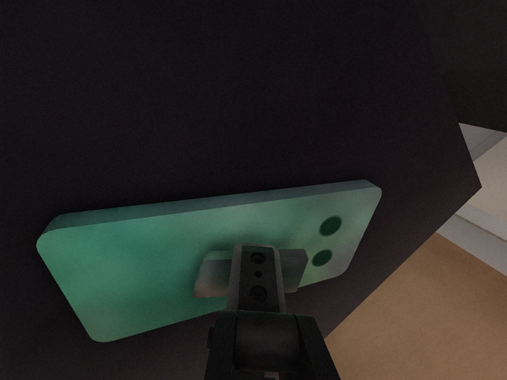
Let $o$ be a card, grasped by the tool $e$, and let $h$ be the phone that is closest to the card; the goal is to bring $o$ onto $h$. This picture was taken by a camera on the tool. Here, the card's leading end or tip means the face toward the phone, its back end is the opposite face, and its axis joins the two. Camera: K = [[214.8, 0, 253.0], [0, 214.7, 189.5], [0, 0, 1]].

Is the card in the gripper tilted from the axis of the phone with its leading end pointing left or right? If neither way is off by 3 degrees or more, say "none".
Right
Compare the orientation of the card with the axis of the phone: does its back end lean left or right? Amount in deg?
Left, 13 degrees
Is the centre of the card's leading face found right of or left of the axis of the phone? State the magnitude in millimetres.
Left, 3 mm
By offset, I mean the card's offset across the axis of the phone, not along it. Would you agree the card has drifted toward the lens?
Yes
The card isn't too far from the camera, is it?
No, it isn't.
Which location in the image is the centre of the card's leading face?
(248, 269)
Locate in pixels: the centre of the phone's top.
(250, 261)
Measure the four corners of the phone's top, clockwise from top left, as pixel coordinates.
(27, 232), (386, 185), (348, 273), (93, 347)
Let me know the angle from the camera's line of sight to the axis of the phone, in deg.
52 degrees
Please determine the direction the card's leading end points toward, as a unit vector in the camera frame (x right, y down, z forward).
[-0.10, -0.52, 0.85]
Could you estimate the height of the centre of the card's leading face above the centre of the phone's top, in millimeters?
8 mm
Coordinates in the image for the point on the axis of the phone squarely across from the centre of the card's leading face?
(254, 271)
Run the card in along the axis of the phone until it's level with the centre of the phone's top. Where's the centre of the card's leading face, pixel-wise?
(243, 258)
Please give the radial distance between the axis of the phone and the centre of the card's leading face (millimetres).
5 mm
